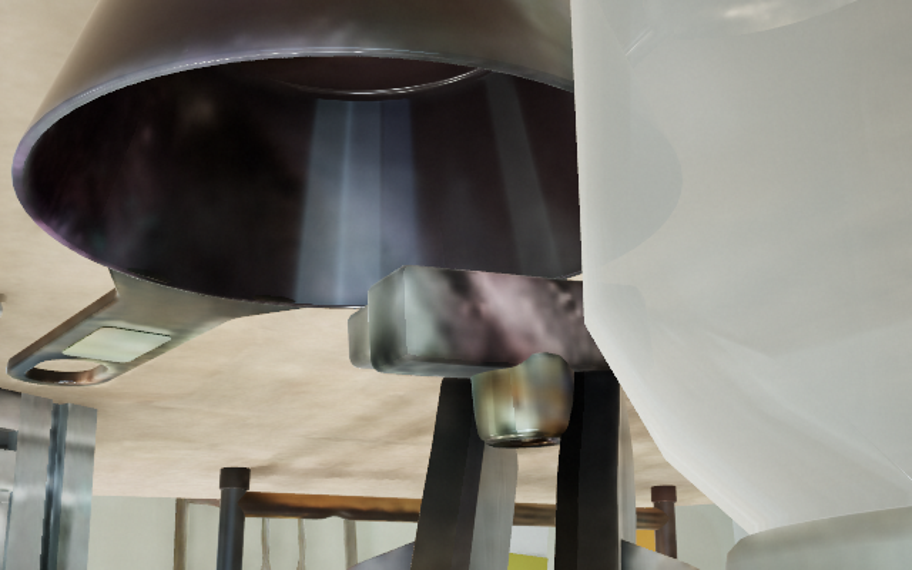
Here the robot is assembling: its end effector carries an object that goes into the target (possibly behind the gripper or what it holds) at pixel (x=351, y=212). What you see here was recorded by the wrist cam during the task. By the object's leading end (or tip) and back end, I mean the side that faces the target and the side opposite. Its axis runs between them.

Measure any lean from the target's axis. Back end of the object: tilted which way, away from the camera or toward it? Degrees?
Away from the camera, 3°
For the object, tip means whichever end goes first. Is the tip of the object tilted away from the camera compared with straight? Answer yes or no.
no
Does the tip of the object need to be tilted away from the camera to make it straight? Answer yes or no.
yes
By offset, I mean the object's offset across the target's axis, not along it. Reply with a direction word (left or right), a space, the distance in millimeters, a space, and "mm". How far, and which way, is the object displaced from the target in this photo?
right 18.7 mm
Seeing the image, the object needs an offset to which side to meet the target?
The left
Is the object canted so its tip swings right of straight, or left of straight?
Left
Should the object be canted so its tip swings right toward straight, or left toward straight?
Right
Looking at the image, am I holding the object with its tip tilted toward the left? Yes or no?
Yes
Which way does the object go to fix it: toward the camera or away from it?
Away from the camera, 0.8 mm.
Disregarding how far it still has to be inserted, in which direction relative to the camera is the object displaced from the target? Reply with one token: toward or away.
toward
